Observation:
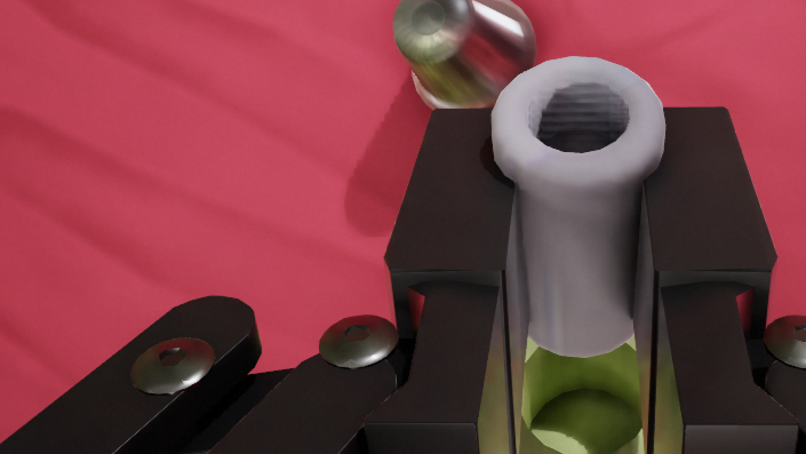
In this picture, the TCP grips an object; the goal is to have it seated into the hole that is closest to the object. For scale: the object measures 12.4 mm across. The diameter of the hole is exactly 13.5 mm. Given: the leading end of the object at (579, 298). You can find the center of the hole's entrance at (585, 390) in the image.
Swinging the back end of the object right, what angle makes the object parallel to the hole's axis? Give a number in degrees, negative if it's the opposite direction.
-0.8

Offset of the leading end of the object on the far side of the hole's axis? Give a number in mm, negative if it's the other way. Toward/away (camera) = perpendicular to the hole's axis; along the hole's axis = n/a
1.8

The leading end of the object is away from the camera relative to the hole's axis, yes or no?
yes

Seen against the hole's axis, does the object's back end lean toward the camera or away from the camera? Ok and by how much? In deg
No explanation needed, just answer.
away, 0.7 deg

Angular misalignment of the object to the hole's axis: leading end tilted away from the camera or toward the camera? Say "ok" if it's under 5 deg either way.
ok

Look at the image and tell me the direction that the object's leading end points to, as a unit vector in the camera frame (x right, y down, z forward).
[0.03, 0.66, 0.75]

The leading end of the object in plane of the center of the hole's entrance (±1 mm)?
no

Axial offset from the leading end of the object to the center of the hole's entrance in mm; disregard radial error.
14.5 mm

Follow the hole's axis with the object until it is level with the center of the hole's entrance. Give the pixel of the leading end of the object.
(582, 373)
